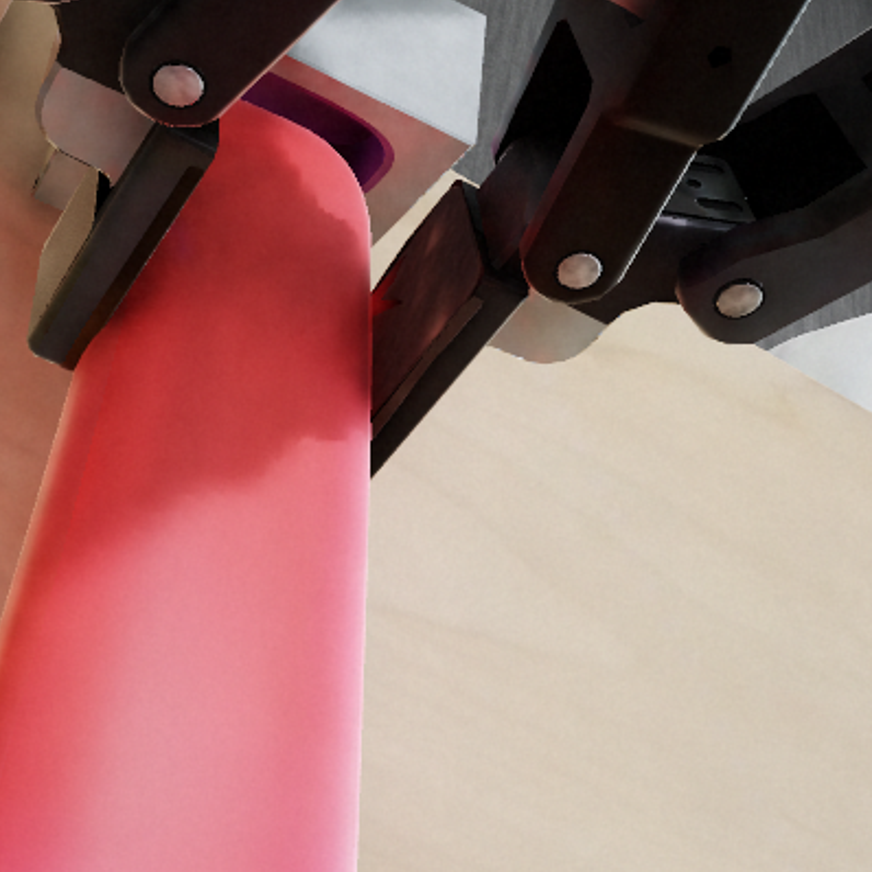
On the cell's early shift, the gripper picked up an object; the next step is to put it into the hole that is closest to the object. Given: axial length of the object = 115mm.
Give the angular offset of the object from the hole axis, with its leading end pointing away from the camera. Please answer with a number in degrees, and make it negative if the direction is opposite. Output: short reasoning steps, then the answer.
If it were straight, the object would be seen about 47° from end-on
It's seen about 43° from end-on
Its rear end leans 47 - 43 = 4° towards the camera, so its leading end points away from the camera
=> 4
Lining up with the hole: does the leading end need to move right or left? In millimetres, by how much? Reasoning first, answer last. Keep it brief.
Leading end at [257, 133], hole at [271, 128]
Gap along the axis ≈ 2.4 mm
Pushed straight in, it lands at [260, 122]
Its miss has a component of 11.9 px left
Scale that way ≈ 6.5 px/mm
Offset = 11.9 / 6.5 = 1.8 mm
=> 1.8 mm right
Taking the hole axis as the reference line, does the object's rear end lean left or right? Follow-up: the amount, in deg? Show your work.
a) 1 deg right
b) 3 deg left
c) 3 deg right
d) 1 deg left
Leading end at [257, 133]
50 mm back along its center line: [214, 406]
If it were straight, that would be at [190, 414]
The difference has a component of 22.0 px right
At about 7.96 px/mm, that's 22.0 / 7.96 = 2.8 mm
Its rear end leans asin(2.8 / 50) = 3° that way, so its leading end points left
=> c
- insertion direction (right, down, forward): [0.17, -0.76, 0.63]
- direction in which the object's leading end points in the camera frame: [0.10, -0.73, 0.67]
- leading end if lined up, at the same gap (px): [268, 139]
